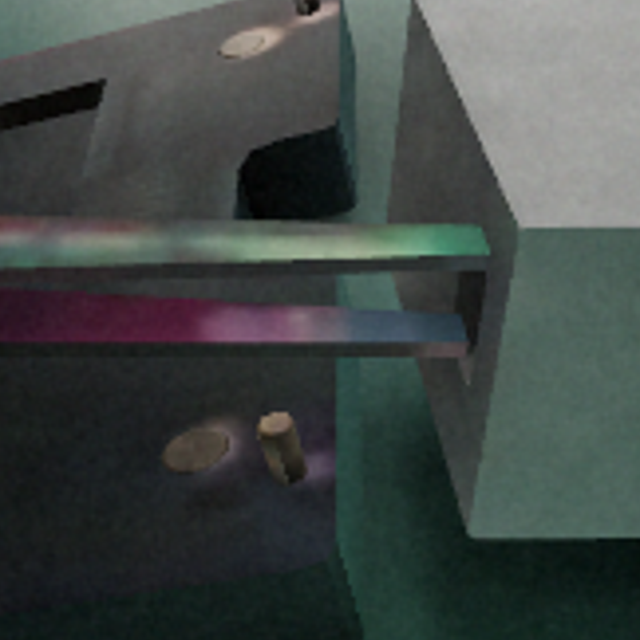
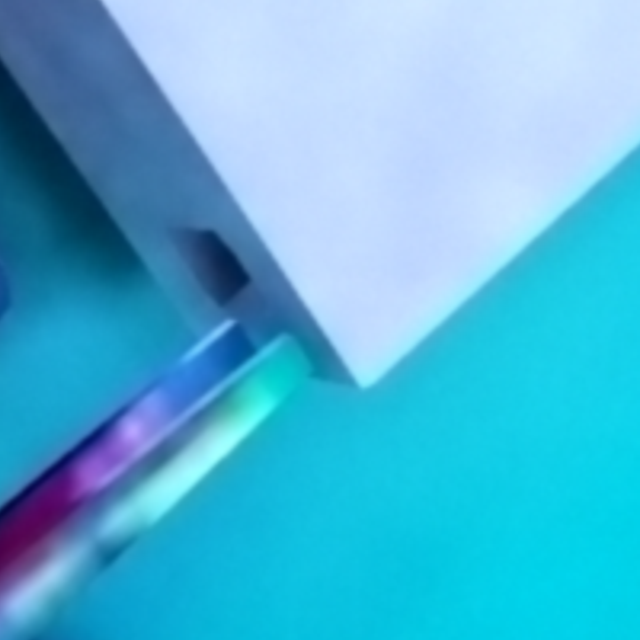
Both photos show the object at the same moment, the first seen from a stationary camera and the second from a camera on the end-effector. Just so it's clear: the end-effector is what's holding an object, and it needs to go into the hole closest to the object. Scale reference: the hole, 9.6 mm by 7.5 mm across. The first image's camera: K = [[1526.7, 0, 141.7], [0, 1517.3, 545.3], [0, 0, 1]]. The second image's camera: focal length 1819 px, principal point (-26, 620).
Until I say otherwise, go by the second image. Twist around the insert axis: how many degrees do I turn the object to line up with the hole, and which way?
6°, counterclockwise
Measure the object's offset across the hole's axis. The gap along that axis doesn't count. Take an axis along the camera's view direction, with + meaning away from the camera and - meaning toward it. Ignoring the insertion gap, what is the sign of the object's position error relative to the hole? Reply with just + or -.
-
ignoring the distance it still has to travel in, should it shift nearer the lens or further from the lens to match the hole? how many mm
further from the lens, 1.8 mm
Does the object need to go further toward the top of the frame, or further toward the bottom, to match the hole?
Further toward the top
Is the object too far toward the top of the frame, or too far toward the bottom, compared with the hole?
Too far toward the bottom
